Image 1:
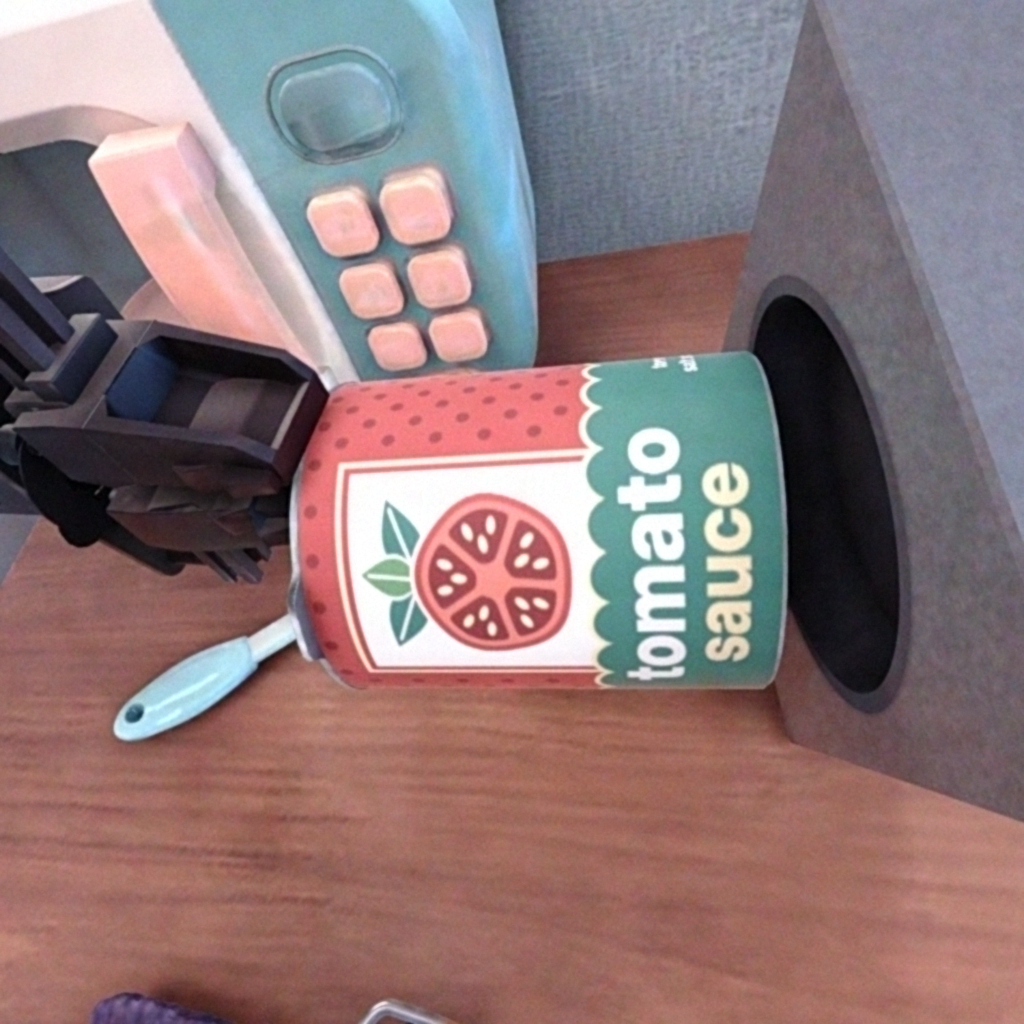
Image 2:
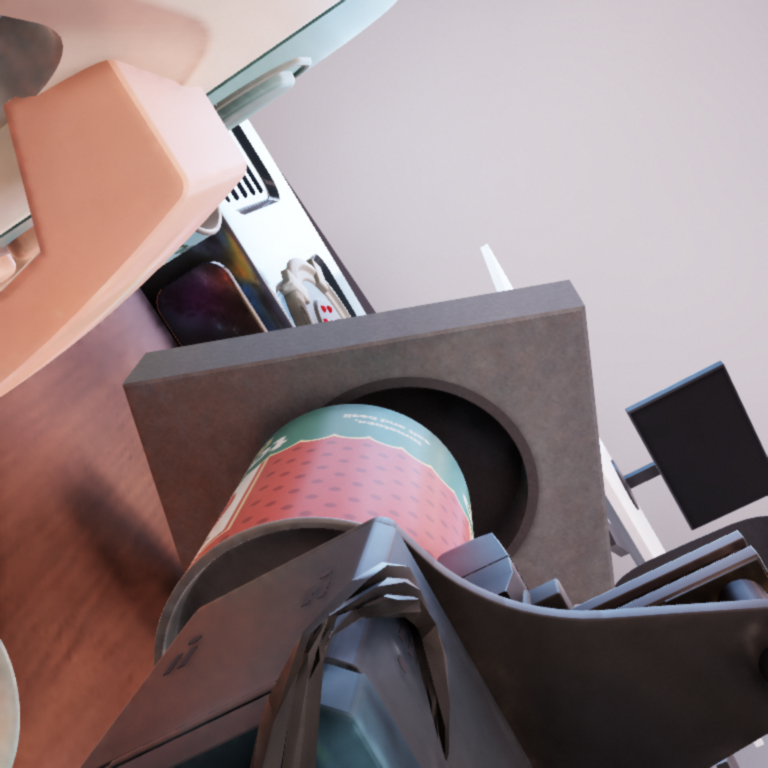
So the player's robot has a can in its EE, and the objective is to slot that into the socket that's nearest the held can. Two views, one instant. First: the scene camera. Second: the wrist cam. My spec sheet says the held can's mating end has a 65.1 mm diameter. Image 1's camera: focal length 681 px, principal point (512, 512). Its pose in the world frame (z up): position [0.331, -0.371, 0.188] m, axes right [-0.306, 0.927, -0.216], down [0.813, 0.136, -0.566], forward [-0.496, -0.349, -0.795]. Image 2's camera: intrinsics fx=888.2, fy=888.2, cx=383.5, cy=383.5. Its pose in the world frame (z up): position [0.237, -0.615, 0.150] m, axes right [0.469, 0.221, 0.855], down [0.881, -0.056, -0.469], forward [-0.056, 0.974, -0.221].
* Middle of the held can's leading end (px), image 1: (752, 519)
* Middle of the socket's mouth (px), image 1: (807, 494)
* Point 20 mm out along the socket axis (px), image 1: (691, 515)
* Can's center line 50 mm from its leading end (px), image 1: (504, 528)
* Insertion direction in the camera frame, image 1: [0.97, -0.19, -0.13]
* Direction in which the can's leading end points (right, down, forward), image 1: [0.98, -0.04, -0.18]
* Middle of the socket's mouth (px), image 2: (409, 495)
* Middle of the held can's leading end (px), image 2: (355, 513)
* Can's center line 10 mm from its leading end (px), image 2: (352, 527)
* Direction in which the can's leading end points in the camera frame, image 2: [0.06, -0.25, 0.97]
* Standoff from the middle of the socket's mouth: 7 mm
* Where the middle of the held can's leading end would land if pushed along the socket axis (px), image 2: (356, 501)
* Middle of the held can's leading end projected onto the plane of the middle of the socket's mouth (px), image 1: (787, 512)
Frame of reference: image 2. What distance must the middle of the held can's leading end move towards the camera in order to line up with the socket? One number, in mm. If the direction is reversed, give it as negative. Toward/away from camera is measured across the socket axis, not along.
+3
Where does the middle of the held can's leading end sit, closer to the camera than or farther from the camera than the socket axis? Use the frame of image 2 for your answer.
Farther
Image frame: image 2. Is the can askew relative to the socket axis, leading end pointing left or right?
Right
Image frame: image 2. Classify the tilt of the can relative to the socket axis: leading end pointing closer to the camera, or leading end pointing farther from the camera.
Farther
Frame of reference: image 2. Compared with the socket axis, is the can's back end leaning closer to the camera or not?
Yes
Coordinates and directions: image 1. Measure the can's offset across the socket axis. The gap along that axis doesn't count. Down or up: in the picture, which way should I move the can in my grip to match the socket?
up
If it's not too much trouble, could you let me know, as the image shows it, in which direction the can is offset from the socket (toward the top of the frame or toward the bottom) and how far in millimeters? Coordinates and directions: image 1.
Toward the bottom of the frame, 3 mm
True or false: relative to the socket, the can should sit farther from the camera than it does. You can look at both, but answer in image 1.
False
